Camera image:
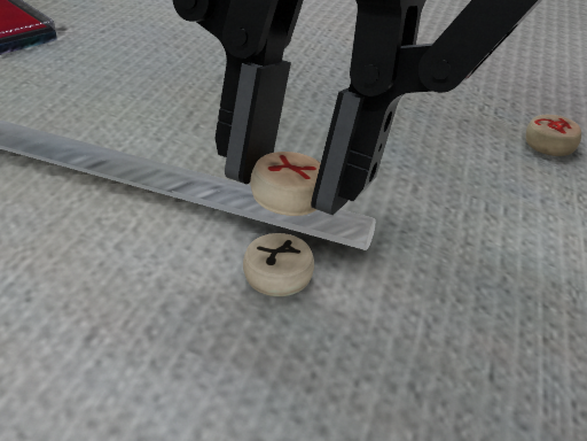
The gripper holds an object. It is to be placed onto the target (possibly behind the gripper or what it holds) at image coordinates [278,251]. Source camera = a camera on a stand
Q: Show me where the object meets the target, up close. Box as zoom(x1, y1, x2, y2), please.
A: zoom(180, 130, 360, 310)
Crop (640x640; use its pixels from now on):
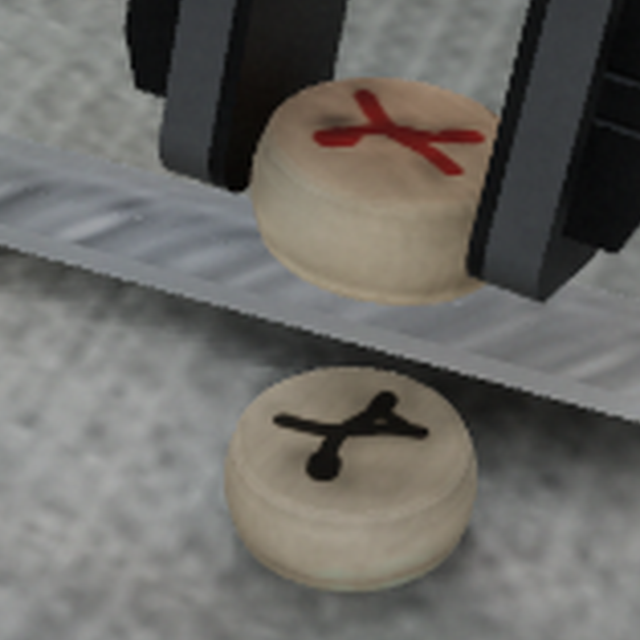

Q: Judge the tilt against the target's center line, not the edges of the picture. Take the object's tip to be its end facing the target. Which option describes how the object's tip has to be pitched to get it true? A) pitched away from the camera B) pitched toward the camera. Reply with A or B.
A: A

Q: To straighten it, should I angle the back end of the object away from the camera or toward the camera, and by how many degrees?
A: Toward the camera, 3 degrees

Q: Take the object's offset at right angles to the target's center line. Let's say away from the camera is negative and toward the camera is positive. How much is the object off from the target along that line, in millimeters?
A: +1.3 mm

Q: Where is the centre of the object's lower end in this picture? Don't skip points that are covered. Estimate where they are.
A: (383, 240)

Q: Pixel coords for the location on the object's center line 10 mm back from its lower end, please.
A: (397, 146)

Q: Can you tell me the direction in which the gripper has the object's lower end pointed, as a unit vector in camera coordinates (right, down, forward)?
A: [-0.13, 0.82, 0.56]

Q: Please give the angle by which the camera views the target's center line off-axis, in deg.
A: 50

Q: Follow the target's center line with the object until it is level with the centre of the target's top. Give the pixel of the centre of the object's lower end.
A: (376, 443)

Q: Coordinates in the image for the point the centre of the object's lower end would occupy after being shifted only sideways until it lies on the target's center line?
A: (357, 231)

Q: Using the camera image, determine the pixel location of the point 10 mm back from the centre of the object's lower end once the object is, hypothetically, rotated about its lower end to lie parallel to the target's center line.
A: (386, 148)

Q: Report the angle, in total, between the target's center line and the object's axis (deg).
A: 6
